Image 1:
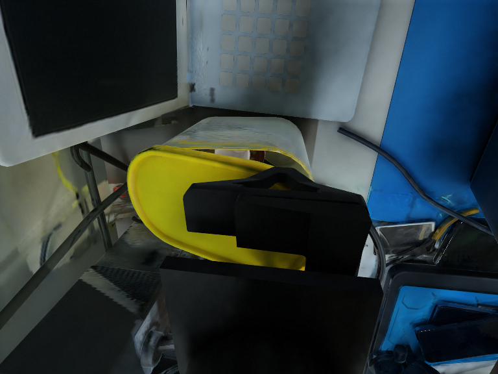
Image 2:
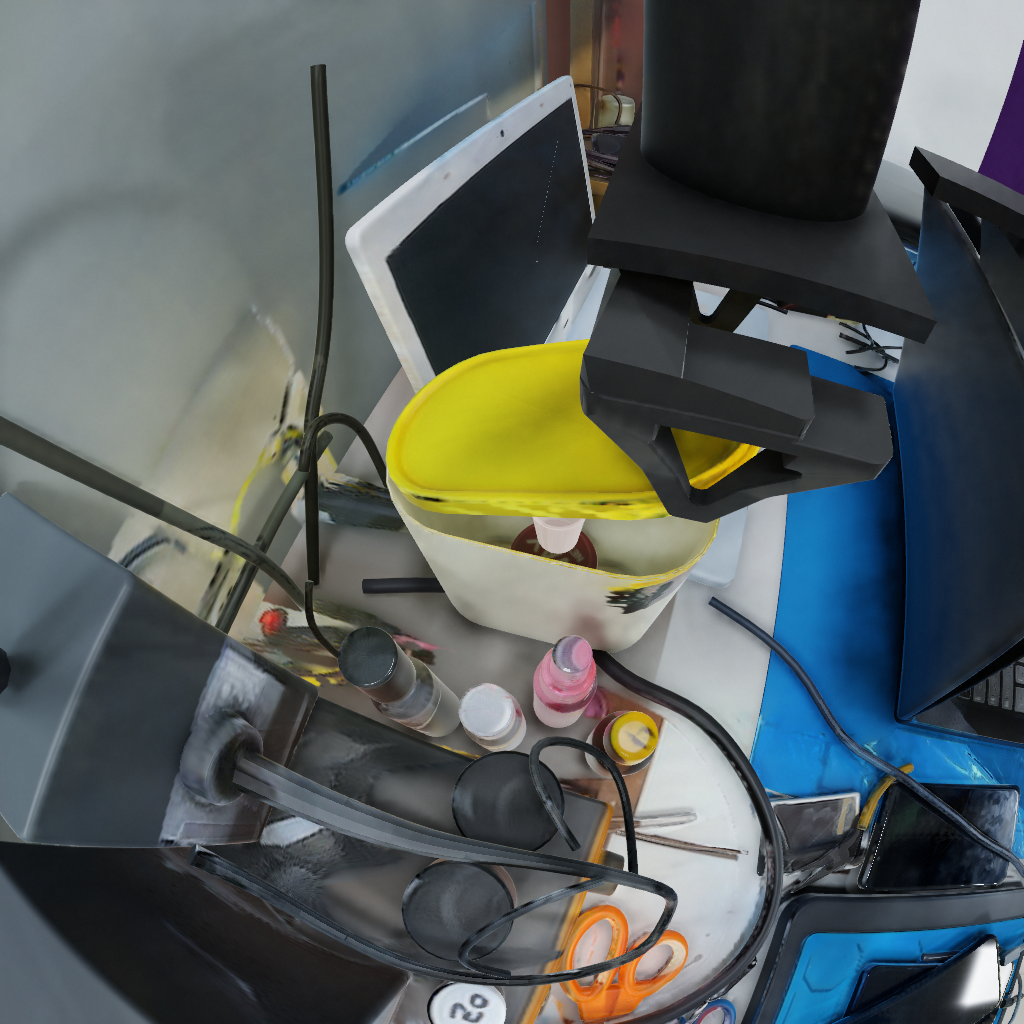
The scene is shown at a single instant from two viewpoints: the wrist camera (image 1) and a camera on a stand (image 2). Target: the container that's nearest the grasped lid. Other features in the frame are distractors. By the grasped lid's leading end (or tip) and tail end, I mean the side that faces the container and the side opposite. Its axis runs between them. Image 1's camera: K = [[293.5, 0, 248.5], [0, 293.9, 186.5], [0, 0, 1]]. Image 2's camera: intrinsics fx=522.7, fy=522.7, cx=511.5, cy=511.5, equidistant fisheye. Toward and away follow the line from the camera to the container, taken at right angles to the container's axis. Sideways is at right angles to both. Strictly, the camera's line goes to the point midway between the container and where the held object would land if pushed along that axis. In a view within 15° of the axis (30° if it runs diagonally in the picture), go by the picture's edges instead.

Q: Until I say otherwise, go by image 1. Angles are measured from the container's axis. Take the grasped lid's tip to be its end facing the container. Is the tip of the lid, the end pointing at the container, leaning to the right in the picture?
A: Yes
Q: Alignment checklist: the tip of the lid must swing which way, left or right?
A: left
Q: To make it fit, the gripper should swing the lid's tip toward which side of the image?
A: Left
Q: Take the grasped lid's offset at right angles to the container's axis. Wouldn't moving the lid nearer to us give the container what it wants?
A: No
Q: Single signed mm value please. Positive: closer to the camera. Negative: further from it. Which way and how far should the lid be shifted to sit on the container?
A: -4.6
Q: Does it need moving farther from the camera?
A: Yes.
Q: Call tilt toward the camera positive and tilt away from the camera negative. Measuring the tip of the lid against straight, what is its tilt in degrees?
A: +10°
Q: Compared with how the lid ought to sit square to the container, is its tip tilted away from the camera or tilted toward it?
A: Toward it
